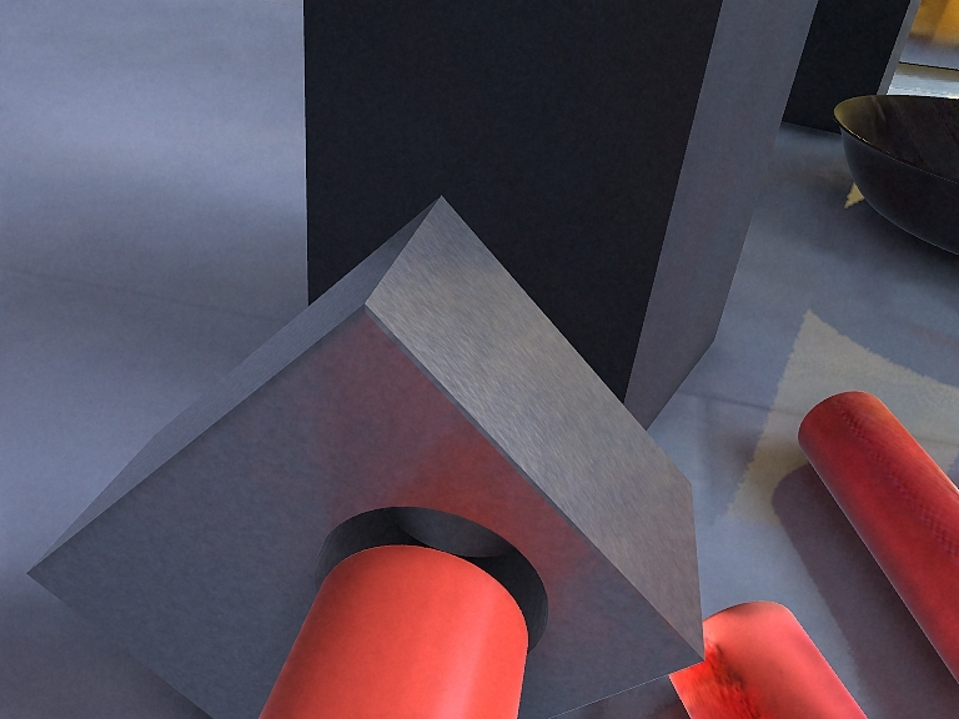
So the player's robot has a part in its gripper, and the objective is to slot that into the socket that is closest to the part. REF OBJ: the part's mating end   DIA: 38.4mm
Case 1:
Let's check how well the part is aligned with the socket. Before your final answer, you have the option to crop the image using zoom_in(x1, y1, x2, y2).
zoom_in(190, 269, 640, 719)
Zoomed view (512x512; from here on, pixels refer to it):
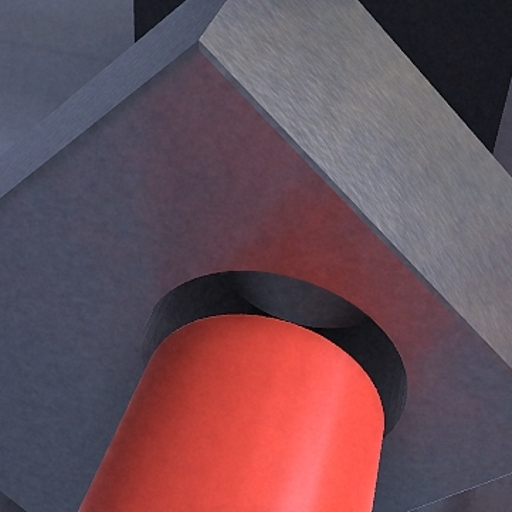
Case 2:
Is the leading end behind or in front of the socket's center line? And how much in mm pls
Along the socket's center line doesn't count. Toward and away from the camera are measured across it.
2.8 mm behind
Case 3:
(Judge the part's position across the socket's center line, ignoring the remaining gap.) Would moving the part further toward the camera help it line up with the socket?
Yes
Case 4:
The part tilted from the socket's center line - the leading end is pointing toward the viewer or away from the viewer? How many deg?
1° away
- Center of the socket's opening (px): (271, 374)
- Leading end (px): (264, 402)
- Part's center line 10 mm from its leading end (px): (247, 455)
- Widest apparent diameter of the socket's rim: 272 px
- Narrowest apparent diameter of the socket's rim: 184 px
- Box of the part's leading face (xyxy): [147, 310, 384, 483]
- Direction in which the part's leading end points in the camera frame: [0.18, -0.48, 0.86]
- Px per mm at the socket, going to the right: 6.3
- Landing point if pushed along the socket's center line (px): (269, 386)
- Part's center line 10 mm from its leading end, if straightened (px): (247, 455)
